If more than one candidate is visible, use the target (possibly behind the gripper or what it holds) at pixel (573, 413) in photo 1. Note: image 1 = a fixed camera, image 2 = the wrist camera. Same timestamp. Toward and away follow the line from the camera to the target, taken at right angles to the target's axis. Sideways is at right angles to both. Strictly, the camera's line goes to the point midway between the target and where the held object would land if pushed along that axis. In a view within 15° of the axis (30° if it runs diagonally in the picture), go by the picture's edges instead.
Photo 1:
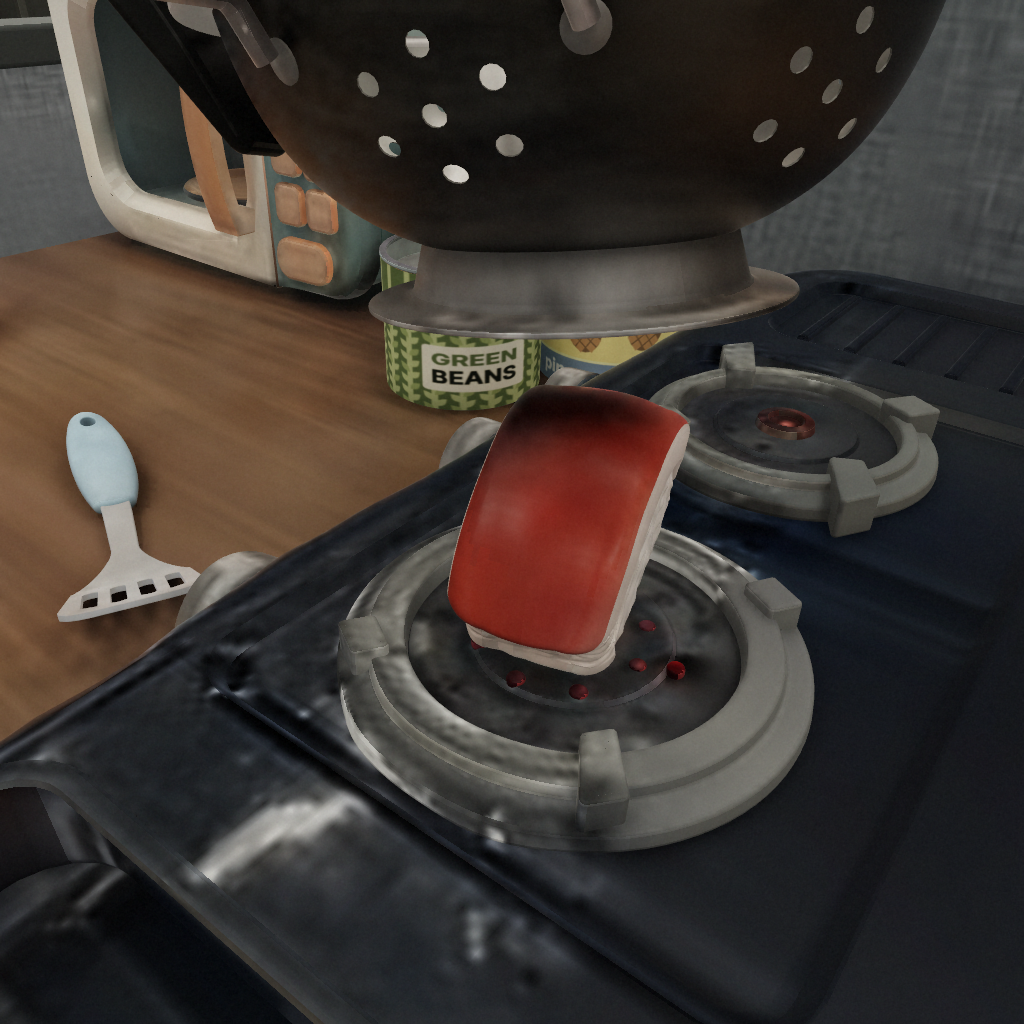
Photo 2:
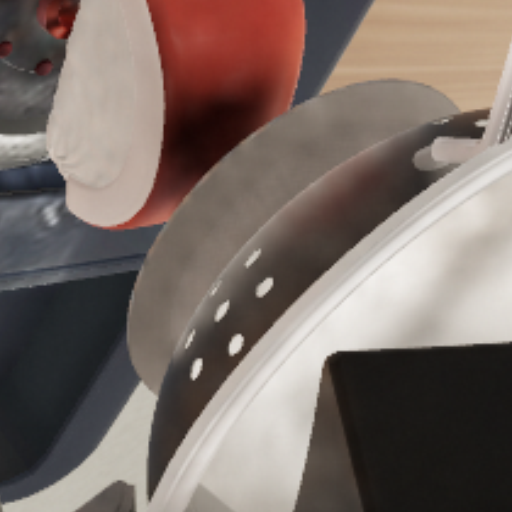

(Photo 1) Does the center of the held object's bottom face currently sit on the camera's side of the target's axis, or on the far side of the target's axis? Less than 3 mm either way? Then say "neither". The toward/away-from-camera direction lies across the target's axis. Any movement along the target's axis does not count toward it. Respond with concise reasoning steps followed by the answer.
Photo 1: leading end at [579, 296], target at [573, 413]
Photo 2: leading end at [309, 254], target at [224, 148]
Let g be the gap along the axis, d the offset away from photo 1's camera, and s the offset to the right in photo 1
s ≈ -0.1 mm
In photo 1 it looks 16.8 mm out along the axis: 0.89 g + 0.45 d = 16.8
In photo 2 it looks 19.9 mm out along the axis: 0.87 g - 0.44 d + 0.22 s = 19.9
Solving: g = 20.9 mm, d = -4.0 mm
Answer: Camera's side

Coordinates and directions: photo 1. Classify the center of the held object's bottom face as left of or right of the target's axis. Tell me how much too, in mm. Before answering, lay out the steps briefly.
Leading end at [579, 296], target at [573, 413]
Gap along the axis ≈ 20.8 mm
Pushed straight on, it lands at [571, 424]
Its miss has a component of 0.7 px left
Scale that way ≈ 6.31 px/mm
Offset = 0.7 / 6.31 = 0.1 mm
Answer: Left, 0.1 mm

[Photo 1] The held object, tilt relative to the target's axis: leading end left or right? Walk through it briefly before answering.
Leading end at [579, 296]
30 mm back along its center line: [573, 64]
If it were straight, that would be at [594, 64]
The difference has a component of 21.1 px left
At about 7.8 px/mm, that's 21.1 / 7.8 = 2.7 mm
Its tail end leans asin(2.7 / 30) = 5° that way, so its leading end points right
Answer: Right

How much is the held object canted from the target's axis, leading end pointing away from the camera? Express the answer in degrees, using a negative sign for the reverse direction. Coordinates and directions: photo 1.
-10
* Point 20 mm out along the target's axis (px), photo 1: [580, 292]
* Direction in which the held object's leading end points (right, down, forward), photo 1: [0.06, 0.92, 0.38]
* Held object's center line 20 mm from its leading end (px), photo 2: [393, 340]
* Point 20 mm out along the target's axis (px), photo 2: [308, 234]
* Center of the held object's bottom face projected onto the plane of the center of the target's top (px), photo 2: [223, 164]

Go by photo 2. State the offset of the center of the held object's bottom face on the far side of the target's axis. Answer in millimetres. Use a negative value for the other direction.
3.6

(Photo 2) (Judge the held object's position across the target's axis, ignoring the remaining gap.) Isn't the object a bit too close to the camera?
No
